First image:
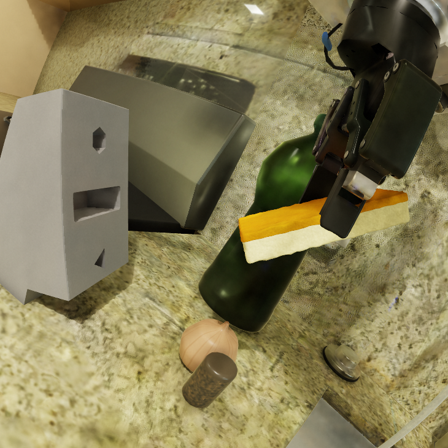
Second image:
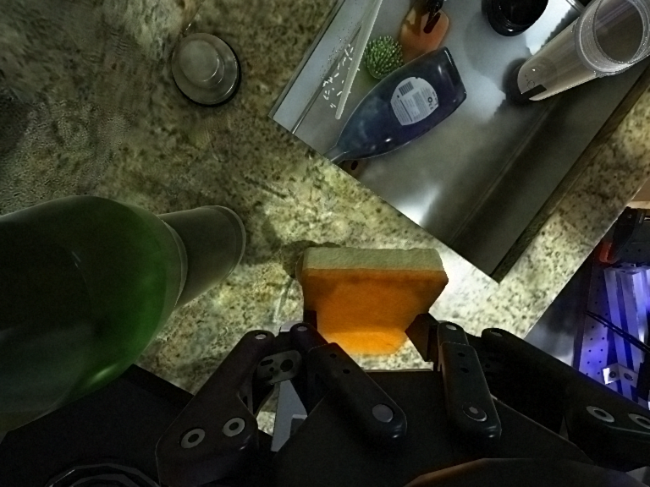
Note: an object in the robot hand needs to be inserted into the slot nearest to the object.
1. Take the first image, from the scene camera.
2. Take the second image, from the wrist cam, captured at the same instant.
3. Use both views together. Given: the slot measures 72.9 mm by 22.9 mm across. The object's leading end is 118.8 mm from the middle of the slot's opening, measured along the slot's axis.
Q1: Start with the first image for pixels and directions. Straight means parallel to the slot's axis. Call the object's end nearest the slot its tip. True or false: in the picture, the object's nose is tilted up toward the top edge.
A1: False

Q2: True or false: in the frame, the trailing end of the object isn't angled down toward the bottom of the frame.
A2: True

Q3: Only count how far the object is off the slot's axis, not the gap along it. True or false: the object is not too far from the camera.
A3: True

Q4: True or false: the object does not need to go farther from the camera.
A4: False

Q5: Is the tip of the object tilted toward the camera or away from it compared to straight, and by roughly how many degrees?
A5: Toward the camera, 4°

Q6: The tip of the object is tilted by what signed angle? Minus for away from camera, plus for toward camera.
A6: +4°

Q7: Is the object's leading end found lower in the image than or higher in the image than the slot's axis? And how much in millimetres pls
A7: Lower, 18 mm
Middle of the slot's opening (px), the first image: [99, 202]
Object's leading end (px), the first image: [241, 237]
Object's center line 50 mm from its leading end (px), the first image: [308, 221]
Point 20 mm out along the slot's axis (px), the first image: [120, 203]
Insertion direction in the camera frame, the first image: [-0.94, -0.10, 0.33]
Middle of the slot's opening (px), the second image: [326, 428]
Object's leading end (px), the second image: [352, 342]
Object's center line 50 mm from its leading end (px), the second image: [359, 317]
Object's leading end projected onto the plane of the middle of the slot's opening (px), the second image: [331, 410]
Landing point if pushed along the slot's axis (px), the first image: [96, 222]

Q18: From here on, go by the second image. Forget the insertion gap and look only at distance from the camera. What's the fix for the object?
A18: Move it toward the camera.

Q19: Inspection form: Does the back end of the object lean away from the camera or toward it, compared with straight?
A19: The back end leans 19° toward the camera.

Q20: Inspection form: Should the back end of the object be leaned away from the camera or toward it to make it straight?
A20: The back end should be leaned 19° away from the camera.
